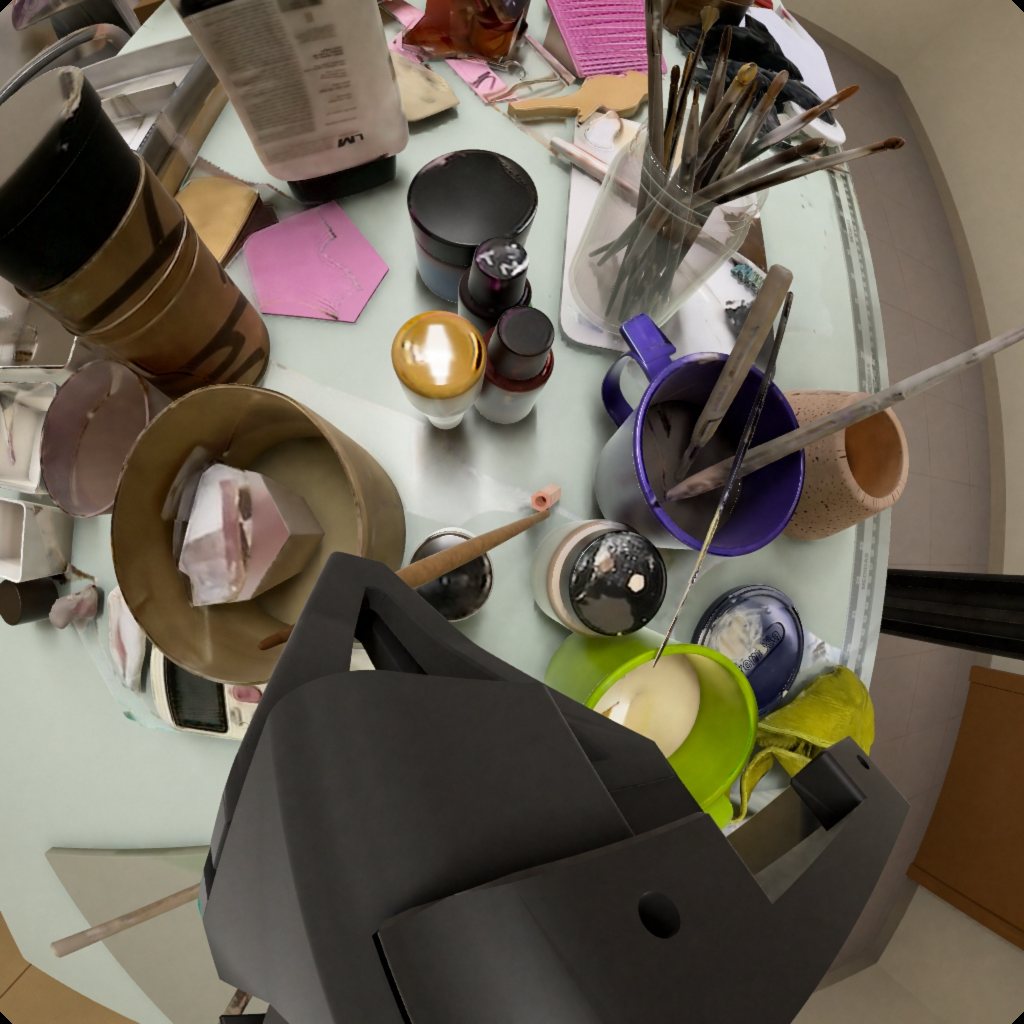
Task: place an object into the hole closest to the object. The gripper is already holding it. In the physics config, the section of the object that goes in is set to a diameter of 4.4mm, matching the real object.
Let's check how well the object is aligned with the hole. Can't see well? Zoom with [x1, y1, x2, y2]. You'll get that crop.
[500, 470, 600, 570]
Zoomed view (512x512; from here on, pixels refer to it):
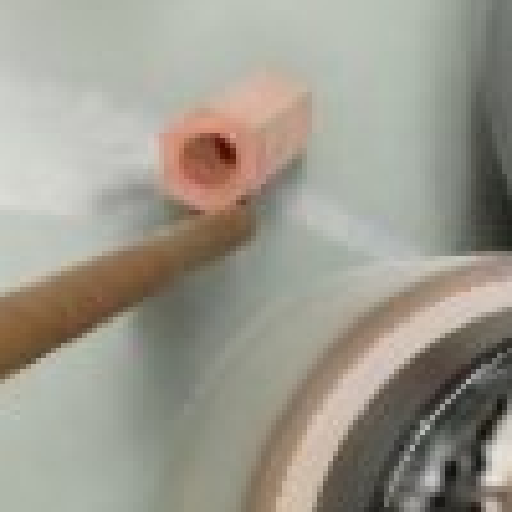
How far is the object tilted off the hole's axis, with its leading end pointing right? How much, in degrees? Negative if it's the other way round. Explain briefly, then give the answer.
Leading end at (243,222)
50 mm back along its center line: (30,321)
If it were straight, that would be at (136,321)
The difference has a component of 107.5 px left
At about 13.53 px/mm, that's 107.5 / 13.53 = 7.9 mm
Its back end leans asin(7.9 / 50) = 9° that way, so its leading end points right
Answer: 9
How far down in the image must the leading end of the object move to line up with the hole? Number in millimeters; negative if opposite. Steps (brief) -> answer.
Leading end at (243,222), hole at (208,160)
Gap along the axis ≈ 1.4 mm
Pushed straight in, it lands at (245,219)
Its miss has a component of 57.8 px down in the image
Scale that way ≈ 10.83 px/mm
Offset = 57.8 / 10.83 = 5.3 mm
Answer: -5.3
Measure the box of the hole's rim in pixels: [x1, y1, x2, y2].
[180, 132, 237, 189]
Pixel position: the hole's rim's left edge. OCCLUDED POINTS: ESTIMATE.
(180,160)
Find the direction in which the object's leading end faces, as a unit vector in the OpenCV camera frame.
[0.38, -0.14, 0.92]
